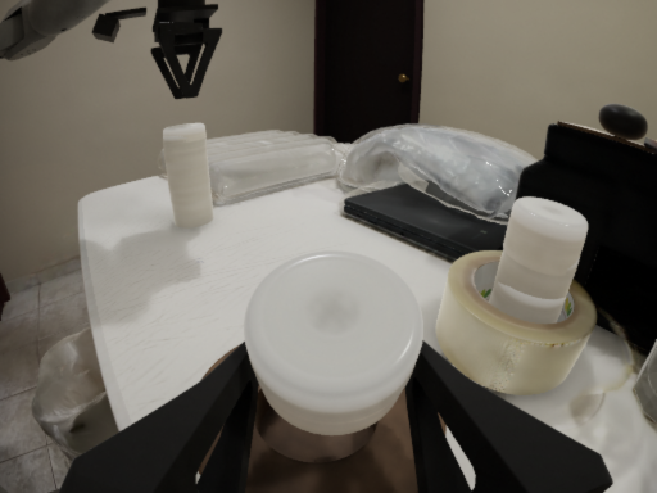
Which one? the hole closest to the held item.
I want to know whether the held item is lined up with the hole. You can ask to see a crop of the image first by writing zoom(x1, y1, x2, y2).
zoom(180, 173, 500, 493)
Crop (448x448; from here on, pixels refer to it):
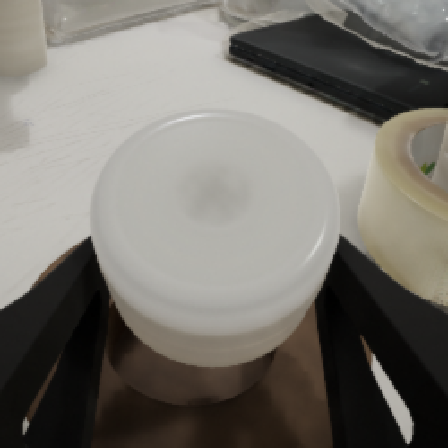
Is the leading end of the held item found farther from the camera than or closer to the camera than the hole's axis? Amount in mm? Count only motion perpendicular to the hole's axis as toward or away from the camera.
Closer, 3.9 mm
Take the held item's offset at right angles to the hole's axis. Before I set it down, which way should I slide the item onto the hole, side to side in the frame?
Left
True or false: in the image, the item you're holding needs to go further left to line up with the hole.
True
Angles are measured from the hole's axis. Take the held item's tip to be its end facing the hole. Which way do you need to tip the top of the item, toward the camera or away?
away
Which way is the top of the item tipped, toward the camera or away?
toward
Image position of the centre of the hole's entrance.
(190, 328)
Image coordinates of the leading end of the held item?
(212, 267)
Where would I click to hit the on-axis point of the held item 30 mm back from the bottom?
(215, 206)
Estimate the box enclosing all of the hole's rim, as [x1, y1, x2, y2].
[102, 266, 278, 405]
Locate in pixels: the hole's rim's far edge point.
(192, 266)
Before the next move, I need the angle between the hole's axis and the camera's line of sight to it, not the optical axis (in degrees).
35°
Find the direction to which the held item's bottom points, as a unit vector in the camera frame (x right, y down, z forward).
[-0.01, 0.71, 0.70]
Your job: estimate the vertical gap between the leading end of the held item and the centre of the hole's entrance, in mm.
33.3 mm
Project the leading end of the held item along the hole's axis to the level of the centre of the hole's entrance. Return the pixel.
(210, 338)
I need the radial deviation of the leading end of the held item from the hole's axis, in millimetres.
7.3 mm
